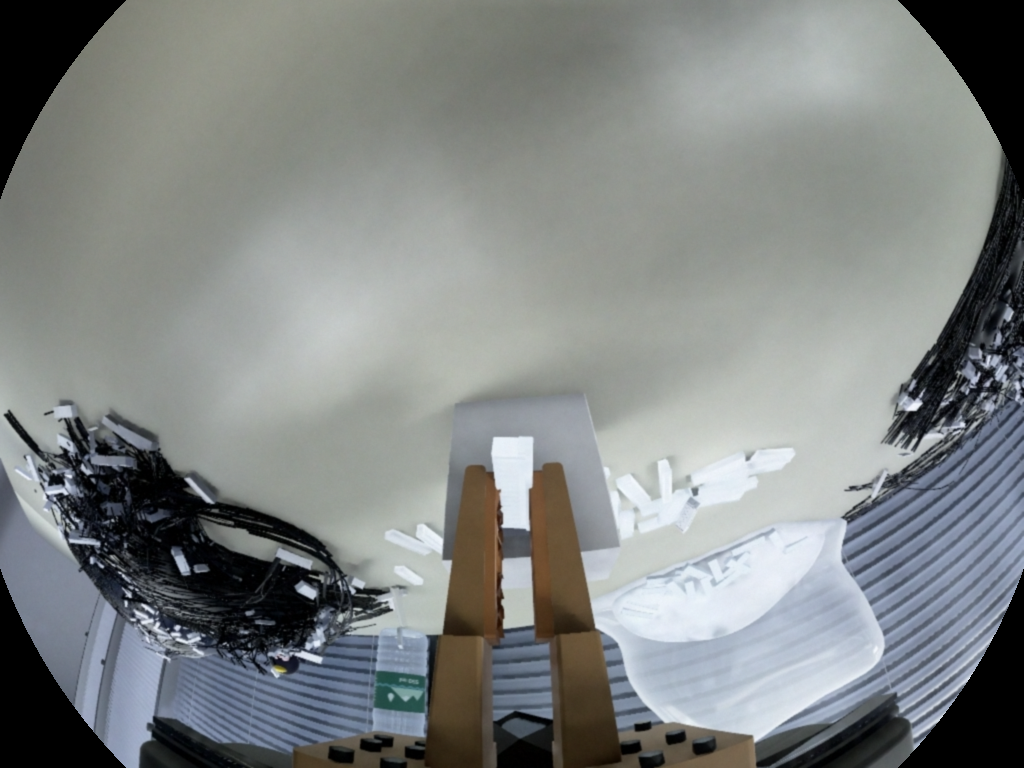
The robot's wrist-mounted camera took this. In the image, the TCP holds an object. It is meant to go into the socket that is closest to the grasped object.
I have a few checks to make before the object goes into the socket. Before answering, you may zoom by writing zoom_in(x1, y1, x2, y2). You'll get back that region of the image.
zoom_in(450, 440, 590, 580)
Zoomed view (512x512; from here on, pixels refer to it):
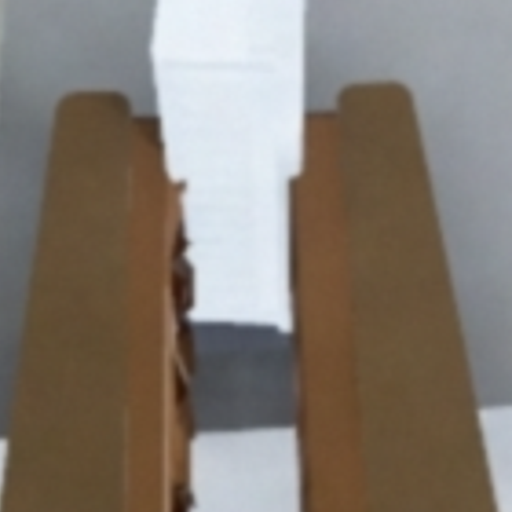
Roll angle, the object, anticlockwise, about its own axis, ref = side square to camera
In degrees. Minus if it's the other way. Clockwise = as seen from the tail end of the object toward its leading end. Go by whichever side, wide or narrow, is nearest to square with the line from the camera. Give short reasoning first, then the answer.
Across its leading end, its midline runs from (189, 297) to (300, 302)
Square to the camera, that would run from (189, 303) to (300, 296)
So it's rolled about 7° clockwise
=> -7
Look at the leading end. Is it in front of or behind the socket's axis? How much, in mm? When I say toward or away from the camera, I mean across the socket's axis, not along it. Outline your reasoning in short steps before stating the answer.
Leading end at (244, 300), socket at (220, 310)
Gap along the axis ≈ 7.7 mm
Pushed straight in, it lands at (250, 347)
Its miss has a component of 40.7 px toward the viewer
Scale that way ≈ 11.85 px/mm
Offset = 40.7 / 11.85 = 3.4 mm
=> in front, 3.4 mm
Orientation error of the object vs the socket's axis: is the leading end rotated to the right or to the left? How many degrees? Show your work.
Leading end at (244, 300)
30 mm back along its center line: (228, 34)
If it were straight, that would be at (210, 31)
The difference has a component of 17.7 px to the right
At about 19.49 px/mm, that's 17.7 / 19.49 = 0.9 mm
Its tail end leans asin(0.9 / 30) = 2° that way, so its leading end points to the left
=> left, 2°
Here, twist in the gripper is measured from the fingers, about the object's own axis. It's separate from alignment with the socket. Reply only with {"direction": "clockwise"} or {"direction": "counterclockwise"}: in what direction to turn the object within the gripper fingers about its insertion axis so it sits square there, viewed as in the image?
{"direction": "counterclockwise"}
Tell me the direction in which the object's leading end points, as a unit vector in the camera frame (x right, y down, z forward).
[0.04, 0.74, 0.67]
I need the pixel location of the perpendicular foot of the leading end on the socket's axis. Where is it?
(212, 261)
